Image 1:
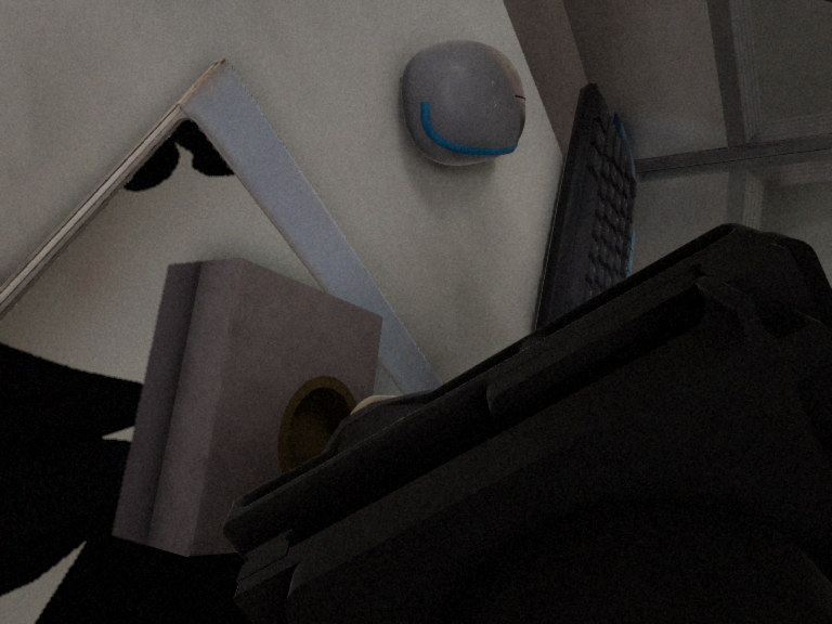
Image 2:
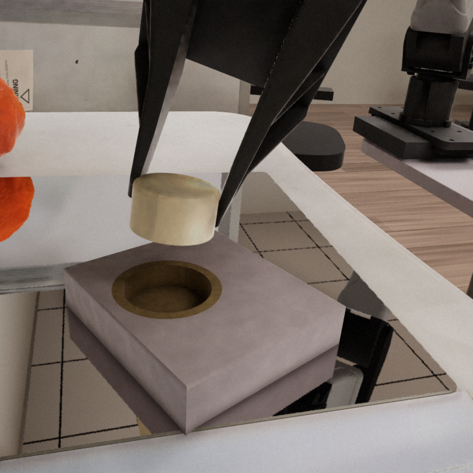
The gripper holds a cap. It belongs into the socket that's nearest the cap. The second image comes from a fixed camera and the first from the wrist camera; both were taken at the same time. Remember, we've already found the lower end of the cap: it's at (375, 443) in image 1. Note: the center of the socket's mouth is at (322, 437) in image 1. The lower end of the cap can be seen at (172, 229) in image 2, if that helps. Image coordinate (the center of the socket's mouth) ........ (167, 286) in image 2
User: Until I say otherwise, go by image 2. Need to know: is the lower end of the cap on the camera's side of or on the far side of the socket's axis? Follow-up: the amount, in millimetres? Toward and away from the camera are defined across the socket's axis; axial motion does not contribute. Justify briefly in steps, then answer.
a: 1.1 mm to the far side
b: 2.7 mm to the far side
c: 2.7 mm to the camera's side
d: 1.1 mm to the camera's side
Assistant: Image 2: leading end at (172, 229), socket at (167, 286)
Image 1: leading end at (375, 443), socket at (322, 437)
Let g be the gap along the axis, d the offset away from image 2's camera, and s the offset to the right in image 2
s ≈ 1.5 mm
In image 2 it looks 20.4 mm out along the axis: 0.85 g + 0.53 d = 20.4
In image 1 it looks 16.5 mm out along the axis: 0.76 g - 0.37 d - 0.53 s = 16.5
Solving: g = 23.3 mm, d = 1.1 mm
So: a

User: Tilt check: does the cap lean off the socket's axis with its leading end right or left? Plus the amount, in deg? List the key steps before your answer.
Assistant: Leading end at (172, 229)
10 mm back along its center line: (175, 202)
If it were straight, that would be at (172, 203)
The difference has a component of 2.9 px right
At about 2.89 px/mm, that's 2.9 / 2.89 = 1.0 mm
Its rear end leans asin(1.0 / 10) = 6° that way, so its leading end points left
So: left, 6°

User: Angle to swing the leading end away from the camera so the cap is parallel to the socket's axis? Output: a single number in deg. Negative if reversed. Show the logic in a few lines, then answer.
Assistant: Leading end at (172, 229)
10 mm back along its center line: (175, 202)
If it were straight, that would be at (172, 203)
The difference has a component of 0.8 px away from the camera
At about 1.1 px/mm, that's 0.8 / 1.1 = 0.7 mm
Its rear end leans asin(0.7 / 10) = 4° that way, so its leading end points towards the camera
So: 4
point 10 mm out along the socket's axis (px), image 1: (345, 440)
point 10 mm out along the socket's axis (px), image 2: (167, 263)
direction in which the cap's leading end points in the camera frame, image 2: [-0.16, 0.92, 0.35]
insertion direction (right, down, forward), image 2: [-0.06, 0.90, 0.44]
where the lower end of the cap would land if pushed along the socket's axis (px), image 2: (171, 285)
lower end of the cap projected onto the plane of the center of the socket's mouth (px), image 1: (318, 437)
